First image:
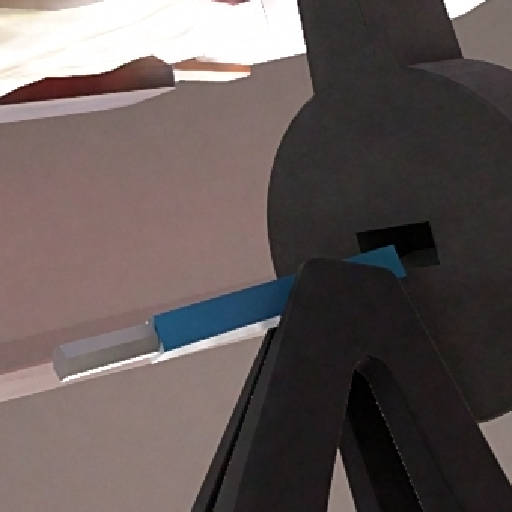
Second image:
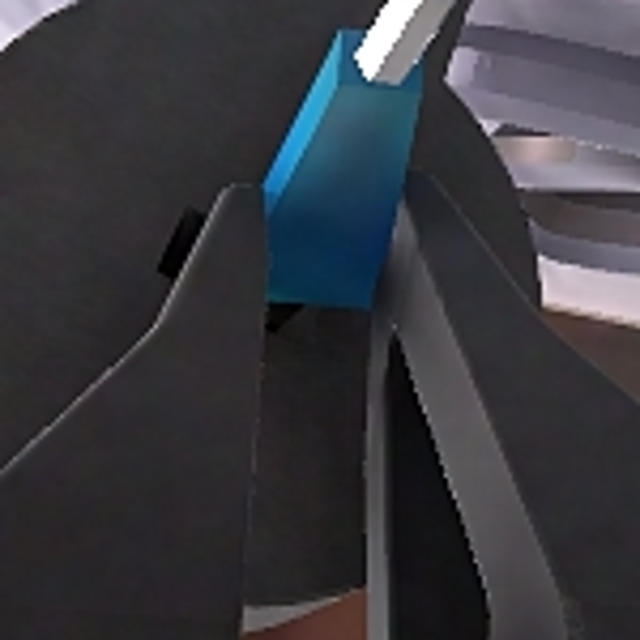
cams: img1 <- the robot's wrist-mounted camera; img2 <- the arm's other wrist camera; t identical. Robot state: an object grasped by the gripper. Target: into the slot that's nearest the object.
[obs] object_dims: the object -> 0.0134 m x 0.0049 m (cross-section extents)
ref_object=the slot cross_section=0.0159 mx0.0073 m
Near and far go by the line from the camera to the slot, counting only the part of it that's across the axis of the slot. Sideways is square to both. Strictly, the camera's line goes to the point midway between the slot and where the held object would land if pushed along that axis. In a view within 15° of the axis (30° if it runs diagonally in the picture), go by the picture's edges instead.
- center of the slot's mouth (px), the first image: (396, 248)
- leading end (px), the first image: (381, 272)
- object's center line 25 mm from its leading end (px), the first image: (249, 311)
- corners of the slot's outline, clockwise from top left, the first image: (355, 232), (429, 221), (440, 264), (365, 273)
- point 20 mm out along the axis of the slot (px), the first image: (321, 280)
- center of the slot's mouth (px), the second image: (245, 277)
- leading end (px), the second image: (304, 282)
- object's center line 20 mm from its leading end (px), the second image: (342, 181)
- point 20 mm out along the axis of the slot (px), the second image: (313, 213)
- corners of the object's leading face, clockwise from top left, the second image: (232, 248), (378, 268), (375, 316), (227, 296)
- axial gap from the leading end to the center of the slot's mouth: 9.9 mm
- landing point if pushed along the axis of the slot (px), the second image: (270, 310)
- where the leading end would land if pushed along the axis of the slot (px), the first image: (415, 256)
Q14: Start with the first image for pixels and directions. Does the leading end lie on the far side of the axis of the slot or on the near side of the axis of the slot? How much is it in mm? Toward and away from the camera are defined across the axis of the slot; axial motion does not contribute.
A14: 3.0 mm to the near side
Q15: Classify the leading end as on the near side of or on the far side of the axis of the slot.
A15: near side
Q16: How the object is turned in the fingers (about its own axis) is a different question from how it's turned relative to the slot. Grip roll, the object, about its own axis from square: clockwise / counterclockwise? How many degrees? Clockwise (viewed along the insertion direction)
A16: 1° clockwise
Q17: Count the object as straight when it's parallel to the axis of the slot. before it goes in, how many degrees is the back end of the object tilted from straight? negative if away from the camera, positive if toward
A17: -11°
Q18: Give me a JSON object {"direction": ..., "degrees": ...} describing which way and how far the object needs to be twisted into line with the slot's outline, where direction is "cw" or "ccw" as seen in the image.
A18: {"direction": "cw", "degrees": 17}
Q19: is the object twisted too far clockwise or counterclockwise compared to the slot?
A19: counterclockwise
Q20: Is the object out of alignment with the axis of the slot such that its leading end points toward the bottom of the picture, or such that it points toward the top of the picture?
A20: down
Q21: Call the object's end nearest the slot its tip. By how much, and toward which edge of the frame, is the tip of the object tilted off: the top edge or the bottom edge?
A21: 6° toward the bottom edge
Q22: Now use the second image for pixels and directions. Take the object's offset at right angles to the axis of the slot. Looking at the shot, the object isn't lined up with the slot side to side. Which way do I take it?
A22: Left
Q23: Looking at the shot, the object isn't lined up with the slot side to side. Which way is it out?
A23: Right
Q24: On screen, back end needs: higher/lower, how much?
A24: Lower, 8°
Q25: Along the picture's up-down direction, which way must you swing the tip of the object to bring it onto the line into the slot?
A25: Upward
